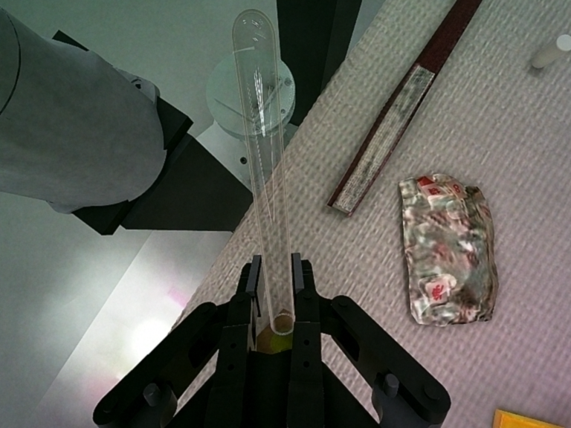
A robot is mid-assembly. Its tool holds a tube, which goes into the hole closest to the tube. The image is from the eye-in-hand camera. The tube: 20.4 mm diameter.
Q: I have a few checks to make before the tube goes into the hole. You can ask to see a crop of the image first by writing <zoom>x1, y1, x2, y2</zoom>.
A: <zoom>210, 220, 370, 380</zoom>
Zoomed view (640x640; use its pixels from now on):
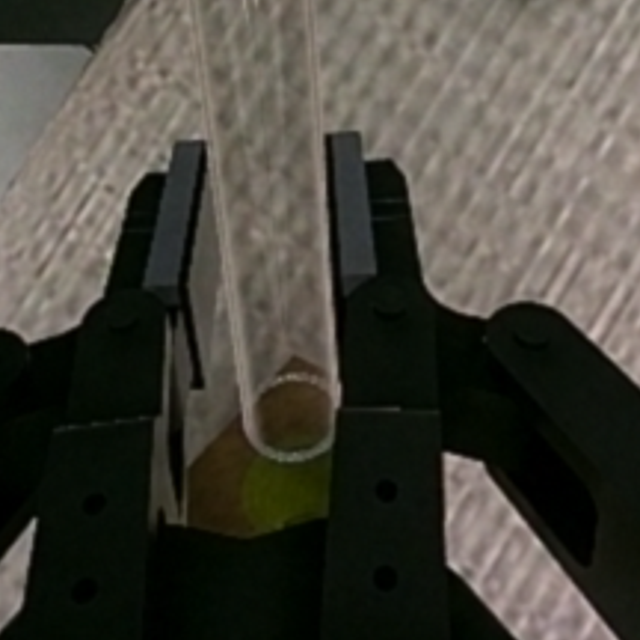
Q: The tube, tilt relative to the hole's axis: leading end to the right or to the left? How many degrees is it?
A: 0 deg
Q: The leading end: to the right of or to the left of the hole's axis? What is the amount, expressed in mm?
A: Left, 1 mm
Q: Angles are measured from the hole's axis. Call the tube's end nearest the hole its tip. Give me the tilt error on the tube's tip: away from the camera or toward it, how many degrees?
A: Away from the camera, 4°
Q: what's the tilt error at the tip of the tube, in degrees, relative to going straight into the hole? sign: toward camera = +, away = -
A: -4°
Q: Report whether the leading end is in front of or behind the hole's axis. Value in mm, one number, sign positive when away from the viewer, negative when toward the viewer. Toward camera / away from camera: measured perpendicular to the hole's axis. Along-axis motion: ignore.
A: 2
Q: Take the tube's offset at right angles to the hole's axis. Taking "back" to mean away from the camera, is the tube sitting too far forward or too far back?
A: too far back
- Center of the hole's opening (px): (305, 488)
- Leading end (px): (293, 417)
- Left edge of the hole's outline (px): (254, 495)
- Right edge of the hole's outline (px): (355, 481)
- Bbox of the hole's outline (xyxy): [254, 445, 355, 535]
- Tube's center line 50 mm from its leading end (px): (273, 225)
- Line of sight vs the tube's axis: 39 deg
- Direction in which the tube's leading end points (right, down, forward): [0.07, 0.89, 0.45]
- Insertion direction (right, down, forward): [0.08, 0.92, 0.38]
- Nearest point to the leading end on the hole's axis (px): (298, 424)
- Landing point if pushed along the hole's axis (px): (300, 480)
